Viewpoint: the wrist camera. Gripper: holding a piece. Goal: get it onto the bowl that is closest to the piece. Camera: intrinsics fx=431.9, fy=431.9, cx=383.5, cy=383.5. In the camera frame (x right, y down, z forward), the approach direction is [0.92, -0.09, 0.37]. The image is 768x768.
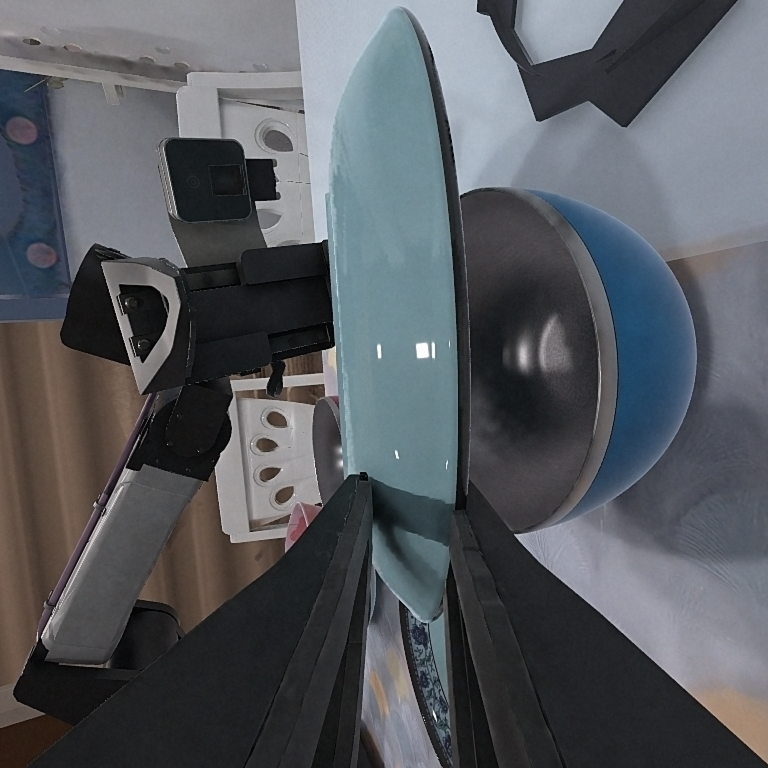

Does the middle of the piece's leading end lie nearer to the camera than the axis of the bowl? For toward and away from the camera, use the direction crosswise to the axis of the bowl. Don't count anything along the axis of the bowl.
No

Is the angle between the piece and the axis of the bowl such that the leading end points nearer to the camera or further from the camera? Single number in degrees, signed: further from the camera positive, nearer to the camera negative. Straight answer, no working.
-16

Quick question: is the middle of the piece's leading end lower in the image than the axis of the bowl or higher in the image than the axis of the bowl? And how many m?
Higher, 0.0120 m

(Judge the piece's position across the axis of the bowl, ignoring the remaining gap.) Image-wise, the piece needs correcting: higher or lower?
Lower

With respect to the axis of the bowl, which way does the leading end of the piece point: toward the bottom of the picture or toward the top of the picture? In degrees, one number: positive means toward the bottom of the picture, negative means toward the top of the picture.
1

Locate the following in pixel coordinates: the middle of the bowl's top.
(464, 365)

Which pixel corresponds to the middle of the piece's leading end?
(393, 338)

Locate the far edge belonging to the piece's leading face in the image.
(372, 346)

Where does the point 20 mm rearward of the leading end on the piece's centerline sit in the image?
(338, 341)

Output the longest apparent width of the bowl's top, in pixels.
349 px

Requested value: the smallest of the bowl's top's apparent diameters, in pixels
203 px

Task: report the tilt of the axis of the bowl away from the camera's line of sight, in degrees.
58°

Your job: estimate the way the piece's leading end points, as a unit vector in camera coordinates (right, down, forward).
[0.99, -0.07, 0.11]

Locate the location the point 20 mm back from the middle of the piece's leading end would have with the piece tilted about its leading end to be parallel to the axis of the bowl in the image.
(340, 341)

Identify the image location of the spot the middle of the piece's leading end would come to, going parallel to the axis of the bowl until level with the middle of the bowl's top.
(454, 334)
